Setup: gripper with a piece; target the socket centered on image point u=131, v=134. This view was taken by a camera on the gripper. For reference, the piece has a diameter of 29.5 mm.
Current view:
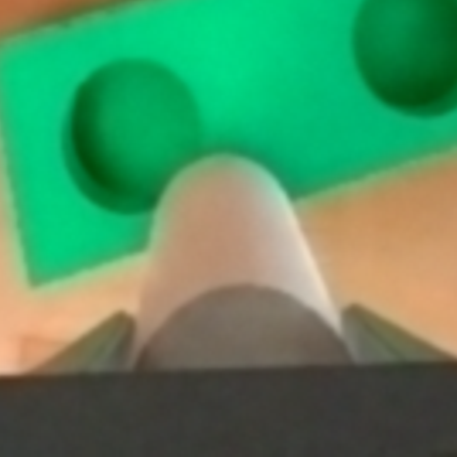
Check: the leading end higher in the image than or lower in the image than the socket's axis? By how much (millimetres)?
Lower, 18.2 mm
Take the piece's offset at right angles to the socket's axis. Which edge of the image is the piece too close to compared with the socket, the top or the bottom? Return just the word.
bottom
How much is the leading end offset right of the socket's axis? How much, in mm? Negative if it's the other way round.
+19.9
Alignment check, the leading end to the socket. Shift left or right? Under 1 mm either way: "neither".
Left
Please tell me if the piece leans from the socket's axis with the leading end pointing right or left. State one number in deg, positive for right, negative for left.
-1
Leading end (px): [223, 235]
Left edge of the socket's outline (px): [61, 134]
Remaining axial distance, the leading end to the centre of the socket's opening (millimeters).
Can't tell exactly when looking along the axis: about 0 to 20 mm. A look from the side would settle it.
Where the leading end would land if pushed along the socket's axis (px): [223, 230]
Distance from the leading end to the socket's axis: 26.9 mm
